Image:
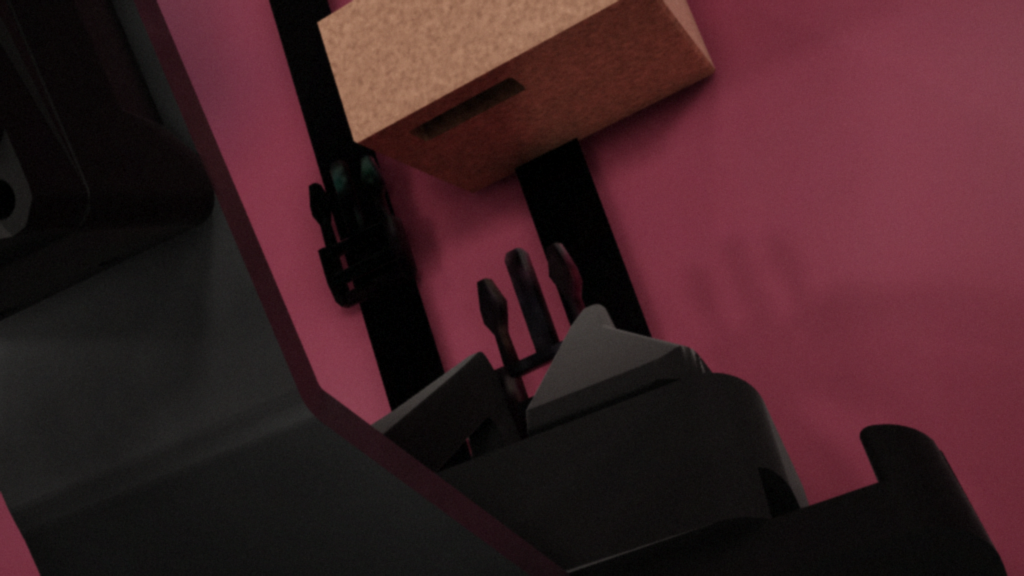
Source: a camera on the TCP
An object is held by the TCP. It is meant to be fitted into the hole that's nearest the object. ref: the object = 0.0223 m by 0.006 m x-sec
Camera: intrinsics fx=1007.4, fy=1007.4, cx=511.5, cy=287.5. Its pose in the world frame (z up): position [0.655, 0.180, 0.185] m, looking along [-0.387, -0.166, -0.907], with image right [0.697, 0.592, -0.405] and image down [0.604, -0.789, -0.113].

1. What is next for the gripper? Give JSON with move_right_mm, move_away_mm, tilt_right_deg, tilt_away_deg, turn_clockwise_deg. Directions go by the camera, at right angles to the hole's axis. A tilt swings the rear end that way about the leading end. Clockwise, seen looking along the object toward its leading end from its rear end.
{"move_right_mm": 0.2, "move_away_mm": -0.2, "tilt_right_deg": 0, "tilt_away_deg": 1, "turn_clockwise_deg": 5}
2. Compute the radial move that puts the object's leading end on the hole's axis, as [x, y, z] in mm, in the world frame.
[0.1, 0.2, 0.2]
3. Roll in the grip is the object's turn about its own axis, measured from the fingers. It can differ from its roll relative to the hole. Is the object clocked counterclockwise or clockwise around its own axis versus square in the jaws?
counterclockwise
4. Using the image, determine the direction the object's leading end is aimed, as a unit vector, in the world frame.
[-0.87, 0.49, -0.01]
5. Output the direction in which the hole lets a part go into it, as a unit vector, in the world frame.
[-0.87, 0.50, 0.00]
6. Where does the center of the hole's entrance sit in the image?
(467, 110)
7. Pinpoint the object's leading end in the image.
(514, 251)
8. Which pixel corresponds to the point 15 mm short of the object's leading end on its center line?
(539, 323)
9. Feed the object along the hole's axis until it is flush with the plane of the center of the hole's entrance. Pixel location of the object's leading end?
(466, 111)
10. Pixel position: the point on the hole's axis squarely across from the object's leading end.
(515, 250)
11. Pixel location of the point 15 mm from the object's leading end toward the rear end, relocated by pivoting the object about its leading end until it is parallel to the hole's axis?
(539, 323)
